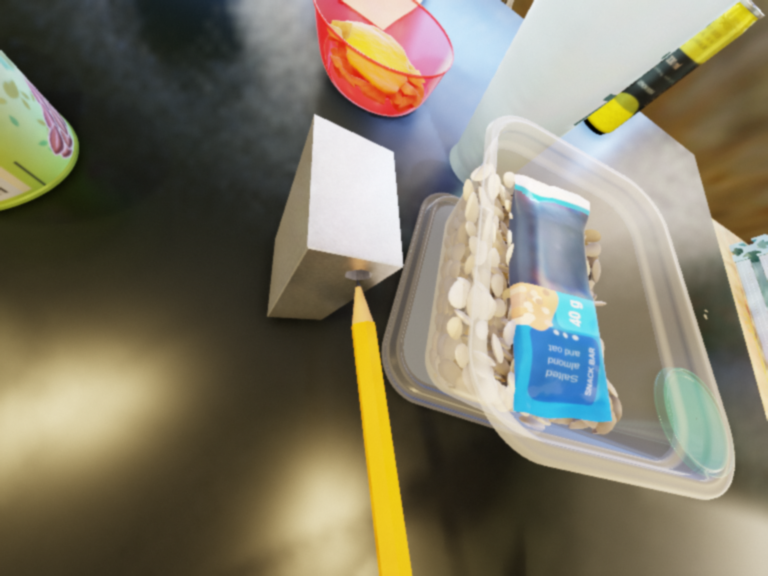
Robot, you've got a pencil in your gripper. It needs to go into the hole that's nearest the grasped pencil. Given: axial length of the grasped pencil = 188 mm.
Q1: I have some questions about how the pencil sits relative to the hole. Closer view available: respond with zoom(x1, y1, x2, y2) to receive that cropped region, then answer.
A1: zoom(310, 240, 440, 370)
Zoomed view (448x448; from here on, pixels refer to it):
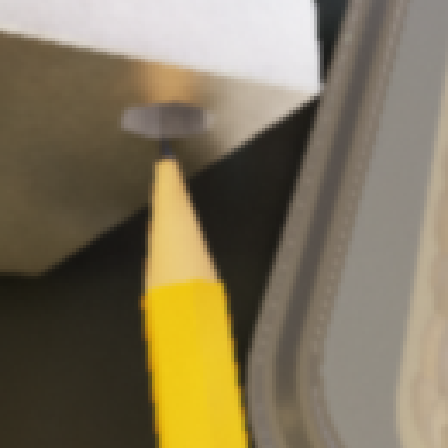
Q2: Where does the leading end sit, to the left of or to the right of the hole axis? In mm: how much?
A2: 0.5 mm left
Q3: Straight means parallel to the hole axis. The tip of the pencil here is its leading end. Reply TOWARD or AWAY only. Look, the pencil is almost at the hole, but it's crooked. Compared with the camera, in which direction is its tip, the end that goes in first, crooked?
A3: AWAY
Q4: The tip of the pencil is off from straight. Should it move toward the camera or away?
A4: toward
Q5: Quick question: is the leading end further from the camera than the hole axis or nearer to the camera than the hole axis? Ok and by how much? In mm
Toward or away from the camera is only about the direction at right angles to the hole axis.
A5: 2.5 mm further
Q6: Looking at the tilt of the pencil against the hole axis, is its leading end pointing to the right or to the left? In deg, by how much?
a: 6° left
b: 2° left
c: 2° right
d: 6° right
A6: a
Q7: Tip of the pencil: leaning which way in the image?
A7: Left
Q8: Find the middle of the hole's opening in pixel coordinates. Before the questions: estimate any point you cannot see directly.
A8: [167, 121]
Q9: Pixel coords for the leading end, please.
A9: [162, 136]
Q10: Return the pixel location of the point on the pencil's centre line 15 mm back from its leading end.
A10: [181, 280]
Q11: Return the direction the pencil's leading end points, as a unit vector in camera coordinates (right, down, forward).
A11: [-0.16, -0.92, 0.36]
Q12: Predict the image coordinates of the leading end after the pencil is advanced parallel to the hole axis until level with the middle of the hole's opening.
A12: [162, 130]
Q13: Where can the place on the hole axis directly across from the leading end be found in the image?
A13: [168, 127]
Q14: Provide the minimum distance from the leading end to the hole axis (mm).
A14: 2.5
